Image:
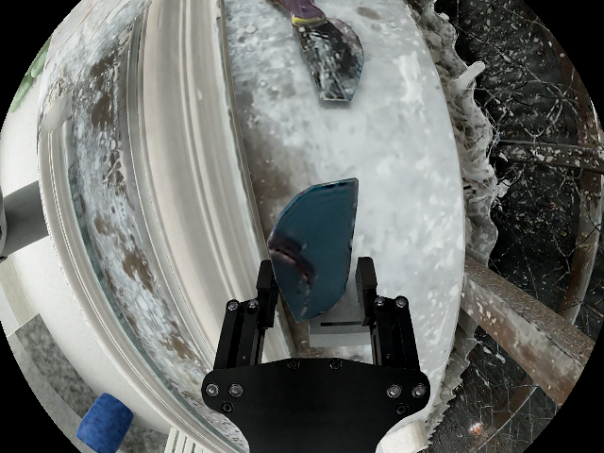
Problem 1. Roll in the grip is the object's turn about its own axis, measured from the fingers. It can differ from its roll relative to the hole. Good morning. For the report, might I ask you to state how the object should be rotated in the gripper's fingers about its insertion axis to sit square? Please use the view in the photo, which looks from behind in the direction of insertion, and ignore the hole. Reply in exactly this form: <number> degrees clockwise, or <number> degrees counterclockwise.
27.2 degrees clockwise

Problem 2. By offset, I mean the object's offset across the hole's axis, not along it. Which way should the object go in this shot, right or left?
It should go right.

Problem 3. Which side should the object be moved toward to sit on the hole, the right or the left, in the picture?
right

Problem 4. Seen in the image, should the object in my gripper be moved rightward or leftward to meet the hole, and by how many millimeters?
Rightward, 22.6 mm

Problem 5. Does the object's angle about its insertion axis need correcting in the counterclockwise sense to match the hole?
No.

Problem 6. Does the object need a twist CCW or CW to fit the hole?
It needs a 27.0° twist CW.

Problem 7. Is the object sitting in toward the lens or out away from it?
out

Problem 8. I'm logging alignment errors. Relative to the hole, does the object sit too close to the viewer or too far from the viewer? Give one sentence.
It sits too far from the viewer.

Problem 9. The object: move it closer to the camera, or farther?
Closer
